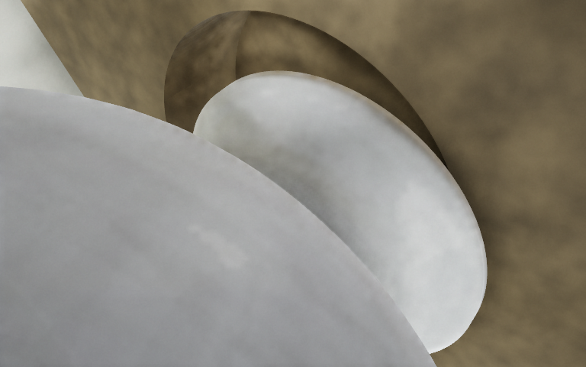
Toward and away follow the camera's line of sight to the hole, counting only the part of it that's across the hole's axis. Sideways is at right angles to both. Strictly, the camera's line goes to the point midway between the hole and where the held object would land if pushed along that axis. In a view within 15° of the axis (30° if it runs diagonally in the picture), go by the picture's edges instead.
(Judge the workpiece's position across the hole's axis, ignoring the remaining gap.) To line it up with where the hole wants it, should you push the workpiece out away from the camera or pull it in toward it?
Push out
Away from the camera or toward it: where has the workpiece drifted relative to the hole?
Toward it
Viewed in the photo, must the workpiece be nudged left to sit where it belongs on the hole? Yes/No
Yes
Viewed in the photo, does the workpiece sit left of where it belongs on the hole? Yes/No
No
